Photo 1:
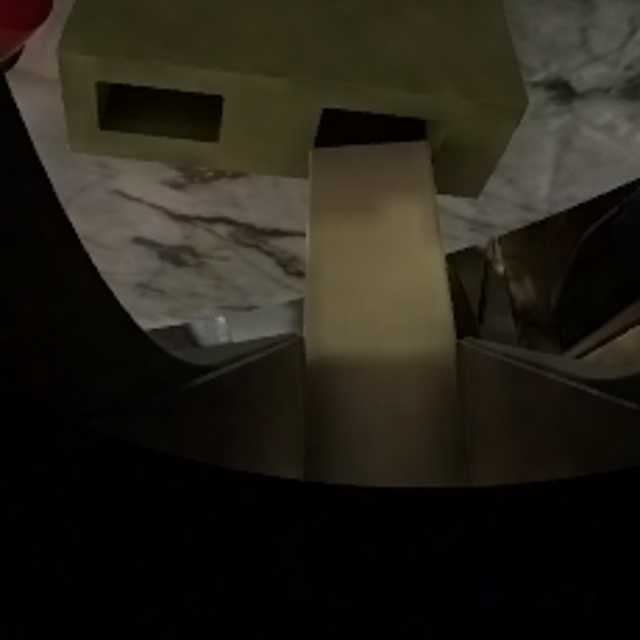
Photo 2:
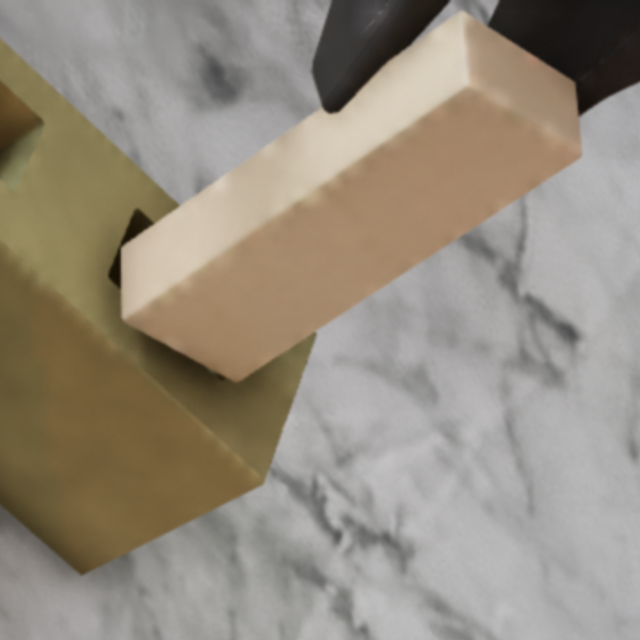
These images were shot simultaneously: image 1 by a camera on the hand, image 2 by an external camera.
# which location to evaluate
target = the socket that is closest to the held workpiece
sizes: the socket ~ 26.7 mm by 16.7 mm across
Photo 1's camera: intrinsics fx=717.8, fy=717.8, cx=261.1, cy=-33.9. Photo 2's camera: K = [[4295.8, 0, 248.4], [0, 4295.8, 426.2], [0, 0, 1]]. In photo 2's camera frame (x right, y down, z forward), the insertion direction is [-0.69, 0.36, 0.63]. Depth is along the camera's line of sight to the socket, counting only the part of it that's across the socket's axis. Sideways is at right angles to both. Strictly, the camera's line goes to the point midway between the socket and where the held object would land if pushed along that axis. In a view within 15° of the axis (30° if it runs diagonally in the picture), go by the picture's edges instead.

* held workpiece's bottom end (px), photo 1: (371,166)
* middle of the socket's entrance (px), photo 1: (379,138)
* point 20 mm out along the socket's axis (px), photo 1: (385,224)
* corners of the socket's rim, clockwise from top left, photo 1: (323,106), (451,121), (430,167), (311,154)
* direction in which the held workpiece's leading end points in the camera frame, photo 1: [0.08, -0.56, 0.82]
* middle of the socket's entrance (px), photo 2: (179,294)
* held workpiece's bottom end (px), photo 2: (177,316)
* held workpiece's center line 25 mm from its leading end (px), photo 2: (288,241)
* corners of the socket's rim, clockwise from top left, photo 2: (135,206), (250,311), (223,383), (106,276)
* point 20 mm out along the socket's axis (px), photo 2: (266,246)
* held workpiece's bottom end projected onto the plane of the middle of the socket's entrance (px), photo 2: (166,322)
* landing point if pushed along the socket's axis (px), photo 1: (371,156)

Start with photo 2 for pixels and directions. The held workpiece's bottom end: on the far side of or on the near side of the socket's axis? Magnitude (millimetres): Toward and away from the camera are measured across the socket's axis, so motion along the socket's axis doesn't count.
near side, 6.1 mm

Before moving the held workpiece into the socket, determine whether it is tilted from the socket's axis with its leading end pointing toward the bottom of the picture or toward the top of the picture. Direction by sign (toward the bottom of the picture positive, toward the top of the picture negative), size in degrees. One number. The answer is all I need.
+4

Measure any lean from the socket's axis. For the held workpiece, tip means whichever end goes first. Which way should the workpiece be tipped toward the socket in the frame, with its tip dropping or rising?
rising

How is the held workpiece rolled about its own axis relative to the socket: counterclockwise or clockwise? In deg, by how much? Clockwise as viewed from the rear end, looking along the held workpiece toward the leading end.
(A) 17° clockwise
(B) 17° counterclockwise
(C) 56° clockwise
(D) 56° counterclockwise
B

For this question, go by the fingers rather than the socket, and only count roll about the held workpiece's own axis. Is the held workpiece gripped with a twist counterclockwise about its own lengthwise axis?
yes

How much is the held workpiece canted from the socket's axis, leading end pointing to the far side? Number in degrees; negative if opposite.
-5
